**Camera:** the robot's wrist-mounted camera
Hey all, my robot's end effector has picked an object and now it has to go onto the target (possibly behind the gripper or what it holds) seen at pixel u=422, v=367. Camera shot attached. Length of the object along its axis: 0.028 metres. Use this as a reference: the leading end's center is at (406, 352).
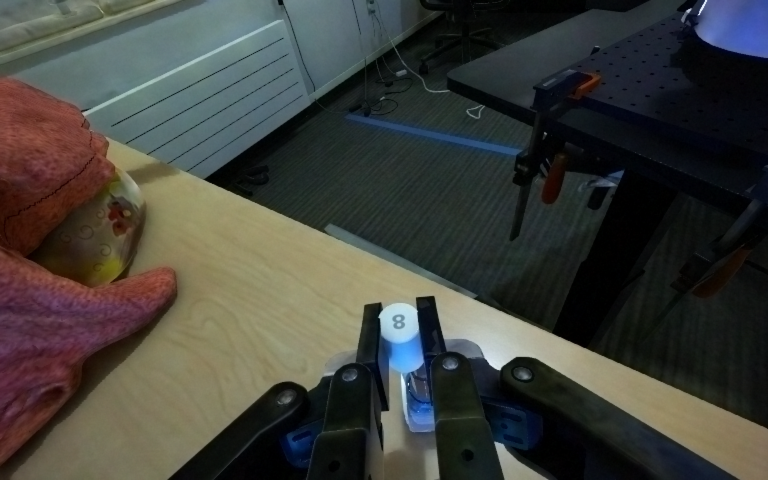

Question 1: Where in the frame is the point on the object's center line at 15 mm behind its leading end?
(402, 336)

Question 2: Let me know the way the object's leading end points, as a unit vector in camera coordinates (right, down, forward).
[0.14, 0.67, 0.73]

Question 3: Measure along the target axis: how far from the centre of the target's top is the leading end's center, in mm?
20.8 mm

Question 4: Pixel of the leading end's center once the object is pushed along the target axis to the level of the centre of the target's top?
(410, 370)
